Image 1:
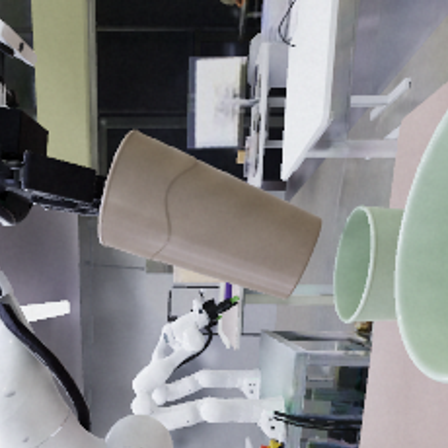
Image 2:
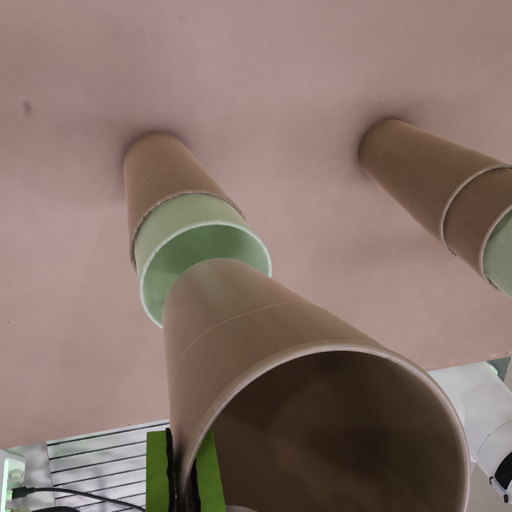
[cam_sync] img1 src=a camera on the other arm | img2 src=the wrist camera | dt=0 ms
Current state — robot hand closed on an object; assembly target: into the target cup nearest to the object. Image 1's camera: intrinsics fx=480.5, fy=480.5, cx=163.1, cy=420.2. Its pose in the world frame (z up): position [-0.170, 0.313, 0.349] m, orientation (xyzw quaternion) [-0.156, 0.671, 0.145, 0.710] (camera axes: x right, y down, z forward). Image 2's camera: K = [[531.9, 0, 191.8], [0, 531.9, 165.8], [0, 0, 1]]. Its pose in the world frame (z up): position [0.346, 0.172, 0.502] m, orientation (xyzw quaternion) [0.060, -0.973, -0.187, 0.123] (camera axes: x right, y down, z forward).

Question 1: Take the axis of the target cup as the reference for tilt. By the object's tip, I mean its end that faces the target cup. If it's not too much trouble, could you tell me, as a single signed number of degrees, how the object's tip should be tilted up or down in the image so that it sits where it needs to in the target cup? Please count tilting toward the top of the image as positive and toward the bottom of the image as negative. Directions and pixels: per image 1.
+19°
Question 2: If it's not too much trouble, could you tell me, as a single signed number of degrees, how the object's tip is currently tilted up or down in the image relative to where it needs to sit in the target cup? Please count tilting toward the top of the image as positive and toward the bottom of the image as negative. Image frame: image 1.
-19°
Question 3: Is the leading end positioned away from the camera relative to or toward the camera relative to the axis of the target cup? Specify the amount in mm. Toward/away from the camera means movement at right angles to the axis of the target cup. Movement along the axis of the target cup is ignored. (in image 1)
Away, 3 mm
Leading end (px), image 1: (303, 260)
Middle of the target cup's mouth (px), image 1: (350, 266)
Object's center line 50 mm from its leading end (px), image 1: (246, 238)
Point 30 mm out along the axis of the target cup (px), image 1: (313, 265)
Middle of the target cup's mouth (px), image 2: (207, 282)
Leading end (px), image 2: (218, 313)
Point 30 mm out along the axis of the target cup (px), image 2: (219, 311)
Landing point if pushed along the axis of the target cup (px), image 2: (203, 277)
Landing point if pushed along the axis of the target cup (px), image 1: (350, 260)
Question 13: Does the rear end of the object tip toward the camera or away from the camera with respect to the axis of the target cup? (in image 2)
Toward
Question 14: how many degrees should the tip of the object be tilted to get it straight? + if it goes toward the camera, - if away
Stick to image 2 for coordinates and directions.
+19°
